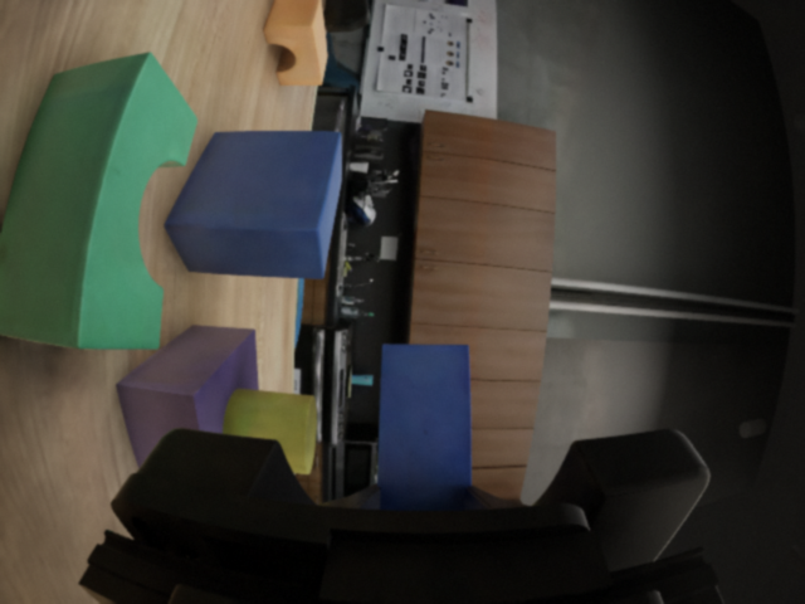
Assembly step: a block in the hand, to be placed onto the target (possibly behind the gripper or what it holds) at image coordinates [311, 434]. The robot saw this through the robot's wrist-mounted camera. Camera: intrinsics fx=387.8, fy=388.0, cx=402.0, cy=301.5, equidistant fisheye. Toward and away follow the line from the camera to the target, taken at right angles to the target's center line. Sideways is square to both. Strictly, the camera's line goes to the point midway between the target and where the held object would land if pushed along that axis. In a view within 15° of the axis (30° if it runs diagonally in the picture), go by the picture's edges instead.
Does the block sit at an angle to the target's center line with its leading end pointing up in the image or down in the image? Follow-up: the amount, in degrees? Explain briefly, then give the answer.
Leading end at [386, 439]
30 mm back along its center line: [448, 439]
If it were straight, that would be at [447, 440]
The difference has a component of 0.9 px up in the image
At about 2.01 px/mm, that's 0.9 / 2.01 = 0.4 mm
Its back end leans asin(0.4 / 30) = 1° that way, so its leading end points down in the image
=> 1 degree down
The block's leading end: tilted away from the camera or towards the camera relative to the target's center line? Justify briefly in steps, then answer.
If it were straight, the block would be seen about 93° from end-on
It's seen about 85° from end-on
Its back end leans 93 - 85 = 8° towards the camera, so its leading end points away from the camera
=> away
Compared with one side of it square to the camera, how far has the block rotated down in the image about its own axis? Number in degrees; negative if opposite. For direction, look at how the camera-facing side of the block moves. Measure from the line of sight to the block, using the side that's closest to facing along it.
-3
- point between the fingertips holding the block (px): [420, 491]
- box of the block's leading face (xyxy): [375, 342, 393, 530]
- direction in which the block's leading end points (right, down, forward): [-1.00, 0.00, 0.05]
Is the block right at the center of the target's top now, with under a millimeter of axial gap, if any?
no
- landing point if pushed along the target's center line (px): [312, 434]
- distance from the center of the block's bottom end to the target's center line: 4.6 mm
